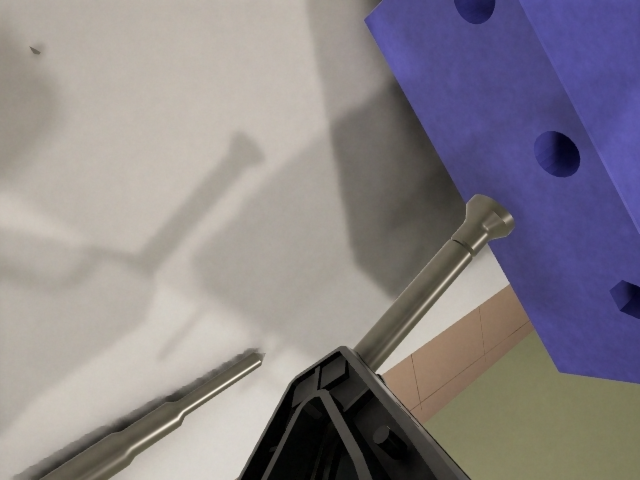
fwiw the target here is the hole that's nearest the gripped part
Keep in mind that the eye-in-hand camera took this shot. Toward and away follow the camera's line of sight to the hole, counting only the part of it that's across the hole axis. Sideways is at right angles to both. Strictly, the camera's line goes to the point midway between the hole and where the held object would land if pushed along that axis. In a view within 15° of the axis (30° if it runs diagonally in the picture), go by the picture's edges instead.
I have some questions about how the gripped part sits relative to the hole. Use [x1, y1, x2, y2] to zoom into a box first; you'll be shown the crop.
[310, 40, 640, 370]
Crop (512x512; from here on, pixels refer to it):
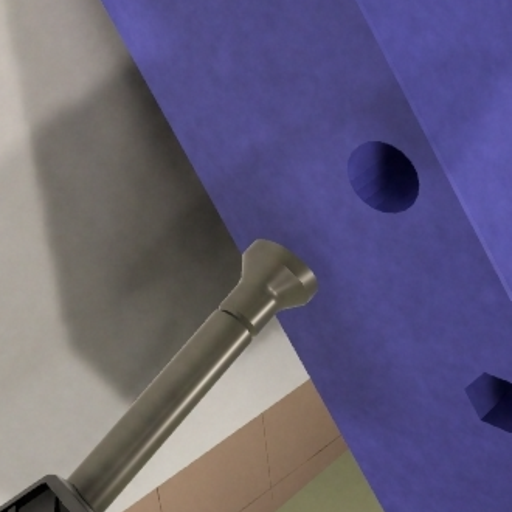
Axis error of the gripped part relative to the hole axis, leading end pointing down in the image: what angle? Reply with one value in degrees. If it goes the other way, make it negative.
-11.2
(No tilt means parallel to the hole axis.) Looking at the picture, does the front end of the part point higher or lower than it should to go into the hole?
higher
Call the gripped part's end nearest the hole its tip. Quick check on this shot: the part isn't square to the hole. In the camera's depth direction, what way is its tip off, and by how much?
Toward the camera, 15.1°
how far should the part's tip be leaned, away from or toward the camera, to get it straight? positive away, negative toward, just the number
+15.1°
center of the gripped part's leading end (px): [286, 264]
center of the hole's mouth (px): [382, 177]
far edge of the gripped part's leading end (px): [272, 272]
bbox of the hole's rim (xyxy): [347, 141, 418, 212]
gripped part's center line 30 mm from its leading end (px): [135, 438]
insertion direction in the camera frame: [0.77, -0.51, 0.39]
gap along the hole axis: 25.3 mm
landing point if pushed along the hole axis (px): [403, 176]
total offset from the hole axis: 3.5 mm
